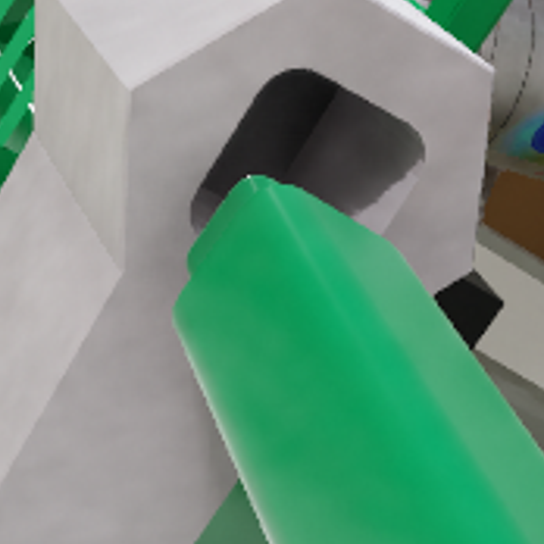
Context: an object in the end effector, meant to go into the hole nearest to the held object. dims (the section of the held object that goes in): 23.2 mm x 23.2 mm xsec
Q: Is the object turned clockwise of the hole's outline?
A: Yes.
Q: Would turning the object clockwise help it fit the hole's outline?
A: No.
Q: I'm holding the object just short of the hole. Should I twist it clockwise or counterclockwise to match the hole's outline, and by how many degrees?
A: Counterclockwise, 2 degrees.
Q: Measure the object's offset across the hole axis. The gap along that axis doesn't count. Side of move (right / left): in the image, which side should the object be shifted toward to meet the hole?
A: Right
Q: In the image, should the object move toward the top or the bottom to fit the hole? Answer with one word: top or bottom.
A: top
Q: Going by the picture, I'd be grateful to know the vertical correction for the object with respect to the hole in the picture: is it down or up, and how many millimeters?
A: Up, 4.9 mm
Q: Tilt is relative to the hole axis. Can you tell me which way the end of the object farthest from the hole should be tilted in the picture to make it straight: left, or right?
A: Right
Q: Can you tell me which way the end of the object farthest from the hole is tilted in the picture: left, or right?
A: Left
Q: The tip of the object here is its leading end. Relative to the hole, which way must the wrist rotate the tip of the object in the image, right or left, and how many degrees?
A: Left, 5 degrees
